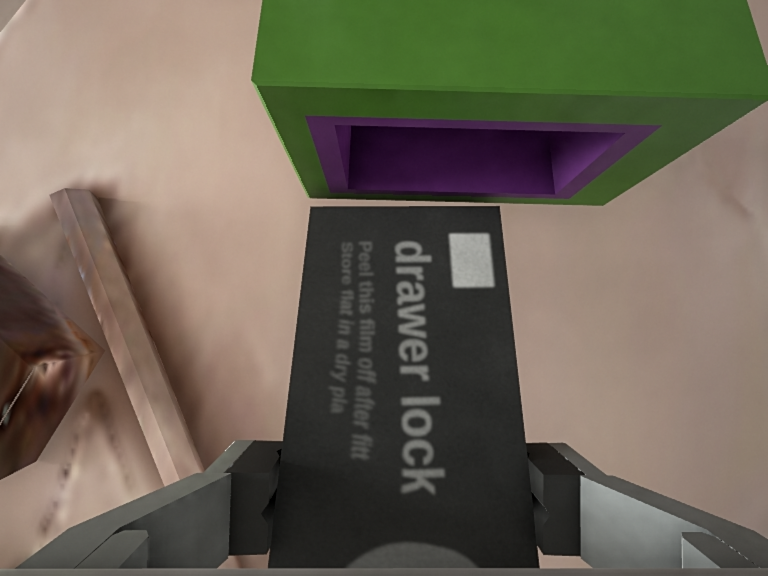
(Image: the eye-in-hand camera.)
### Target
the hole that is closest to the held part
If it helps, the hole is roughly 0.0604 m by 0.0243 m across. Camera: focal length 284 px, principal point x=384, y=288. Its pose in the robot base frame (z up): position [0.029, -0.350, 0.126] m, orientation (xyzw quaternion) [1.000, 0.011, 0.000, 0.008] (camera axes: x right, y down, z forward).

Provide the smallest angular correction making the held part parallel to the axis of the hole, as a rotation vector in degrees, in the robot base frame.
[-2, 0, -1]
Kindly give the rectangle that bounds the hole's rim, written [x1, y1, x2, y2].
[334, 124, 625, 194]
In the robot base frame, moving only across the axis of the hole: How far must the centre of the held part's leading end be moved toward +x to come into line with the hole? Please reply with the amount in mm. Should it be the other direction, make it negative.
14
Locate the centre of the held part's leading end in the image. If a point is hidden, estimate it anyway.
x=402, y=218
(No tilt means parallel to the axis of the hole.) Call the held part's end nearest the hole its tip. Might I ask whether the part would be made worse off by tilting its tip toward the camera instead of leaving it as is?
Yes
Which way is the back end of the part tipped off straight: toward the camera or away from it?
The back end is tipped away from the camera.
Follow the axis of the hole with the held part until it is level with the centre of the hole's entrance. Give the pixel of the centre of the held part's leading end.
x=402, y=205
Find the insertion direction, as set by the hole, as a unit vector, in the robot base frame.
[0.00, 0.97, -0.22]
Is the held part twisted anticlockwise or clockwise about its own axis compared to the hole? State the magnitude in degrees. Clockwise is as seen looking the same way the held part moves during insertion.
1 degree clockwise
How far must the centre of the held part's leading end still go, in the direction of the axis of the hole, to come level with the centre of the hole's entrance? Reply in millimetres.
4 mm
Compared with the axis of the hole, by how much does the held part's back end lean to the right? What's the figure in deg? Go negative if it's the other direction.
0
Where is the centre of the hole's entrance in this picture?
x=463, y=165
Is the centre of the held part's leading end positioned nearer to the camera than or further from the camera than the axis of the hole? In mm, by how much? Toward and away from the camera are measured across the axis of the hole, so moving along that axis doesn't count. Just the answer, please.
18 mm further
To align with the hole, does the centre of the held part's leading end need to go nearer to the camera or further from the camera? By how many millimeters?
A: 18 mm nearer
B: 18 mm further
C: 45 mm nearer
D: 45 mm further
A
